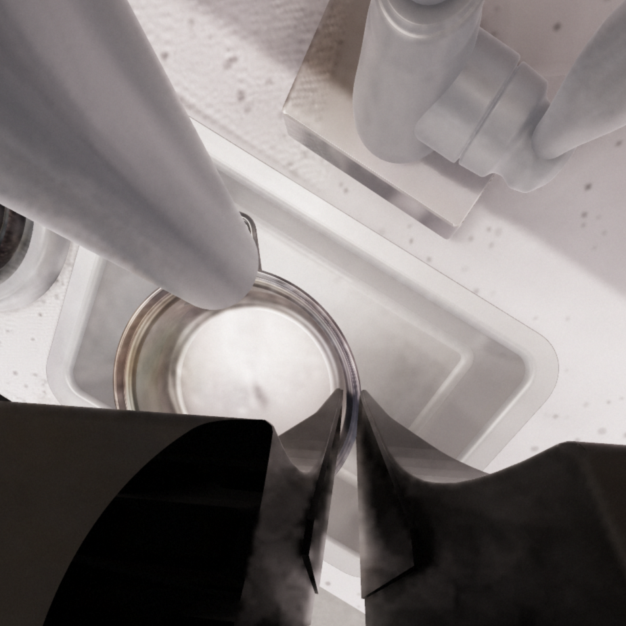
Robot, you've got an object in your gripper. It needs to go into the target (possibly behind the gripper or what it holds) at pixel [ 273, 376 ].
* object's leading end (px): (254, 388)
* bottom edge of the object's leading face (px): (257, 468)
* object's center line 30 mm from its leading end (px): (233, 402)
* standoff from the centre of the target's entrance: 34.7 mm
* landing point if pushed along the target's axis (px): (273, 375)
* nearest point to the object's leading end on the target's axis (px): (254, 390)
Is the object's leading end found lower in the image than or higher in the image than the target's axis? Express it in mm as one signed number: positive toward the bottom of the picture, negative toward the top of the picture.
-0.6
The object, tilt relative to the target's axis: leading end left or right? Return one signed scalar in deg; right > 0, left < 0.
-3
